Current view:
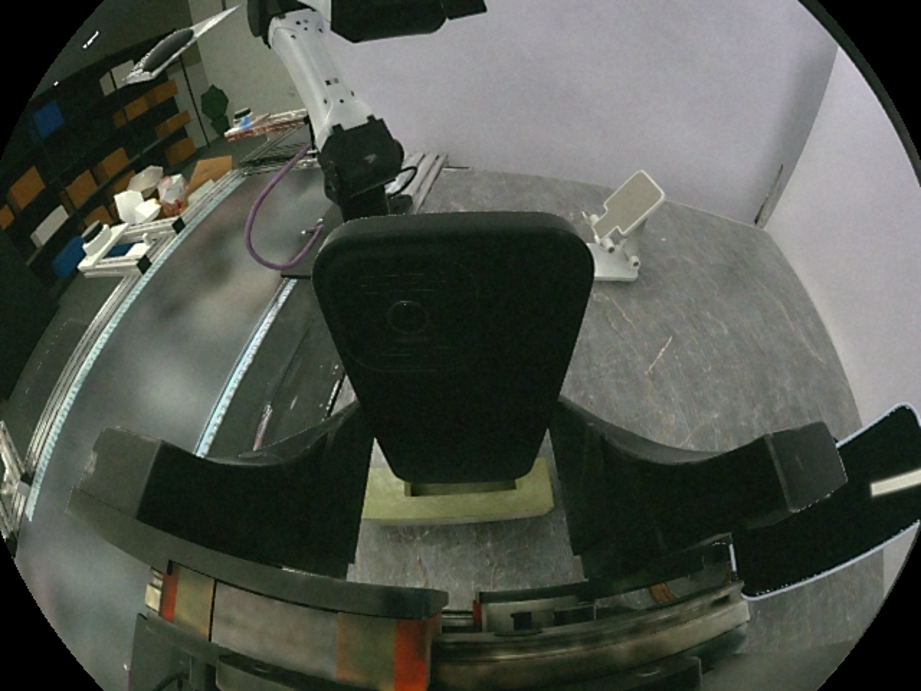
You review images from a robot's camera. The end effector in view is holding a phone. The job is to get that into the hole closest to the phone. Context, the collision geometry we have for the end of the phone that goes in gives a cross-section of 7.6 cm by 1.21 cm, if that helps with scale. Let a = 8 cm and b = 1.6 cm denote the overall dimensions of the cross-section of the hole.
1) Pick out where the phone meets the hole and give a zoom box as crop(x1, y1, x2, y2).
crop(220, 140, 630, 550)
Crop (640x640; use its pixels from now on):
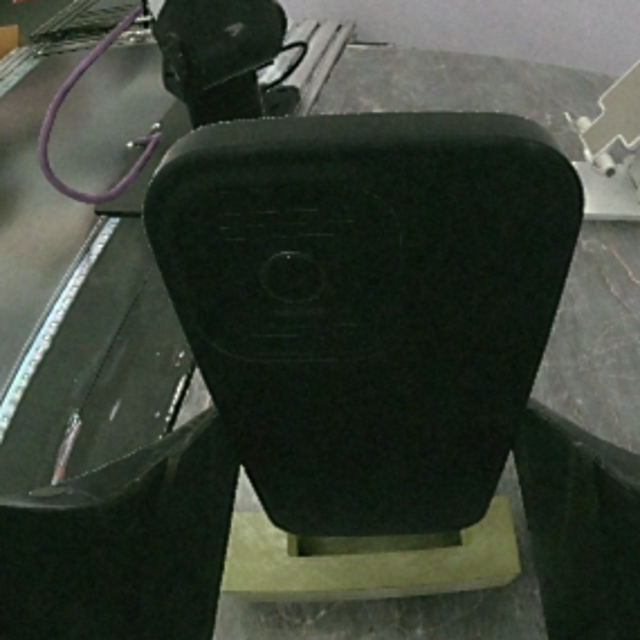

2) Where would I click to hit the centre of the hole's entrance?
(379, 535)

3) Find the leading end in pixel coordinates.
(378, 522)

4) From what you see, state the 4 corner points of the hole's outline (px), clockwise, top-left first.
(286, 522), (468, 510), (473, 544), (287, 557)

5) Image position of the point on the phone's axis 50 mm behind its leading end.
(375, 458)

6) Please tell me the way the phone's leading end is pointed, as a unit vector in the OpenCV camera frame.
[0.03, 0.69, 0.72]

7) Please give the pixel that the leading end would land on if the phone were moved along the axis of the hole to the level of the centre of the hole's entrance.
(379, 541)

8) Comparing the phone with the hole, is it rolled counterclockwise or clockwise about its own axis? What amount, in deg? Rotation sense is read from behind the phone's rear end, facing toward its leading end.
Clockwise, 2 deg

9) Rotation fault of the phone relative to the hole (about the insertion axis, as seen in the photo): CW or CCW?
CW

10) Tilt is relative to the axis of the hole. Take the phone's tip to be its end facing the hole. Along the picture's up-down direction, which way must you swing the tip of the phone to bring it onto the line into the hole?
Upward

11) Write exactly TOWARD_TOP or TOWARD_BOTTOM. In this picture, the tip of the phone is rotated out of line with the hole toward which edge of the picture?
TOWARD_BOTTOM

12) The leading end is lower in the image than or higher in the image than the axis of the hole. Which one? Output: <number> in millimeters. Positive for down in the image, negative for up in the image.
3

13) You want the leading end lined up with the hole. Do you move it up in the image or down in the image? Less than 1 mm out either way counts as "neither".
Up

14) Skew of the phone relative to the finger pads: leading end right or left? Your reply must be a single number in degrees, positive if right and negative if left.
1
